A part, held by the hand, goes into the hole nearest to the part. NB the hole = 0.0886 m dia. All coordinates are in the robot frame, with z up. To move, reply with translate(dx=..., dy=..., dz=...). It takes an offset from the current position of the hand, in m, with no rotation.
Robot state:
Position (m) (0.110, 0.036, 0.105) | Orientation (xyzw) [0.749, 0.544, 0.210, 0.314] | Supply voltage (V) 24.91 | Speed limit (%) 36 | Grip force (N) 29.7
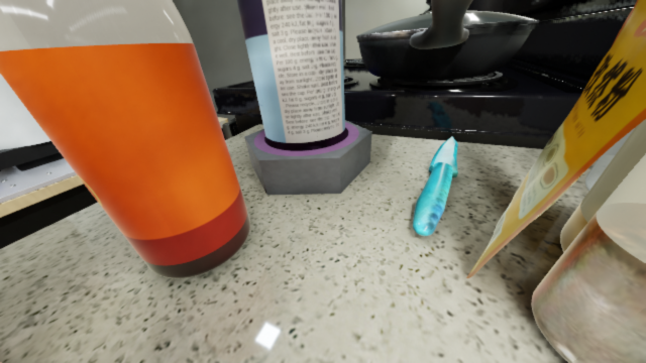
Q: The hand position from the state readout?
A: (0.110, 0.036, 0.105)
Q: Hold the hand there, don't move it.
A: translate(dx=0.000, dy=0.000, dz=0.000)
